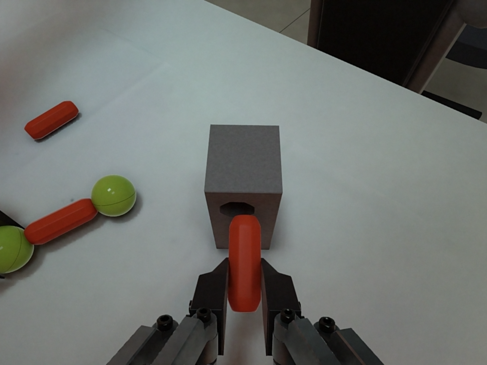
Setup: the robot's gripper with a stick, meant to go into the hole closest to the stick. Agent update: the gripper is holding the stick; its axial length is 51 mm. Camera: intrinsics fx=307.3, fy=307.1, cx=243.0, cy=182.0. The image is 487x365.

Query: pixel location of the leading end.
(245, 216)
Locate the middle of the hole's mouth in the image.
(237, 210)
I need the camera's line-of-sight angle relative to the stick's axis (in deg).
78
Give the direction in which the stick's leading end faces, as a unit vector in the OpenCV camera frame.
[0.01, -0.95, 0.32]
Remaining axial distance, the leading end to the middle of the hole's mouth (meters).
0.0071 m
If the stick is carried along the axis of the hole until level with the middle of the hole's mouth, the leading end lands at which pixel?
(245, 205)
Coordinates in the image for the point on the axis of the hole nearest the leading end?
(236, 220)
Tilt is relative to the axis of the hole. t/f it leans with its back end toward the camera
false
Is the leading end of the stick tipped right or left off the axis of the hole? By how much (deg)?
1° left
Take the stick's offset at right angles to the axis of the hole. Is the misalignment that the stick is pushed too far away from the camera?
No
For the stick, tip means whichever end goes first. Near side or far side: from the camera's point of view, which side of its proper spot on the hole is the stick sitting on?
Near side
